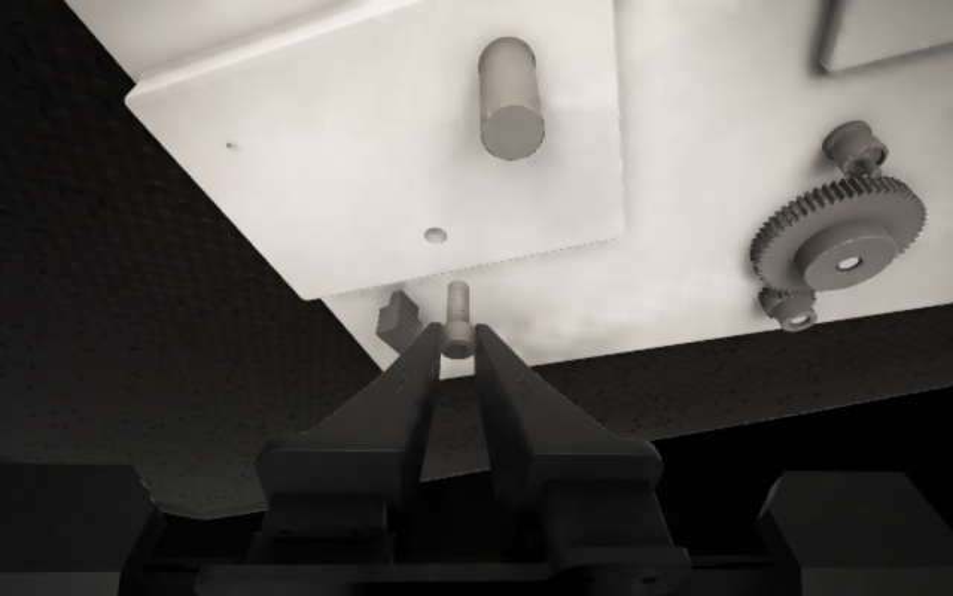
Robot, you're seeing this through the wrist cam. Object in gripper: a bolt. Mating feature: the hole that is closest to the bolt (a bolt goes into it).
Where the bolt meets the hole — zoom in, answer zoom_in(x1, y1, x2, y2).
zoom_in(370, 200, 530, 360)
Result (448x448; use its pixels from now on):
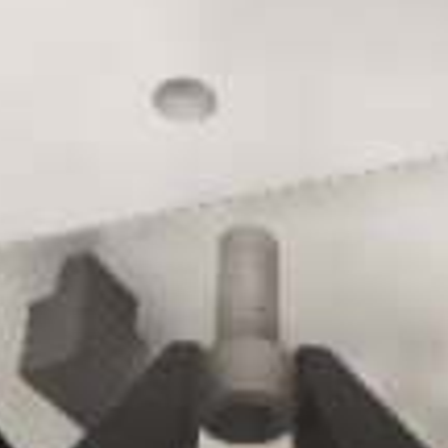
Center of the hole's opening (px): (185, 102)
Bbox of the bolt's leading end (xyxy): [218, 224, 278, 263]
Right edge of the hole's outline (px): (216, 103)
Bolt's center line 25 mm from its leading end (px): (247, 397)
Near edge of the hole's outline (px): (185, 79)
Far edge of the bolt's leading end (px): (246, 264)
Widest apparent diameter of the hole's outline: 61 px
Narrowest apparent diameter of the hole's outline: 45 px
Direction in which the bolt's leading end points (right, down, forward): [-0.02, -0.77, 0.64]
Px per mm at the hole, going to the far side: 5.0
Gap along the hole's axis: 25.2 mm
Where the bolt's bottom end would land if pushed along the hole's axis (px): (251, 115)

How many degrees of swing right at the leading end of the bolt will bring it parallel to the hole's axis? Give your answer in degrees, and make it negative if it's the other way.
1

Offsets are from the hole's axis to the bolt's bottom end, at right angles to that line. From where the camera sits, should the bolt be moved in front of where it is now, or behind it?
in front

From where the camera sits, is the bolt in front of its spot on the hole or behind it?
behind
